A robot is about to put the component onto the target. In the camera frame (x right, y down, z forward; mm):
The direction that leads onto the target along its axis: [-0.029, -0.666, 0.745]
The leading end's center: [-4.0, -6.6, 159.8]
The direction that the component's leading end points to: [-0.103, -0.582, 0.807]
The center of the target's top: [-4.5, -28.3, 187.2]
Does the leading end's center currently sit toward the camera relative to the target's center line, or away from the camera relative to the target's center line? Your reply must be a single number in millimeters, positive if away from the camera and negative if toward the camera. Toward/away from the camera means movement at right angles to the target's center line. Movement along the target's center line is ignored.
-2.0
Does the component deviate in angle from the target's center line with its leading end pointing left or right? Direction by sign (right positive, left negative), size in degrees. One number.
-4
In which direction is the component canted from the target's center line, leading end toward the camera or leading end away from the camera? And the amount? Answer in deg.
away, 6°
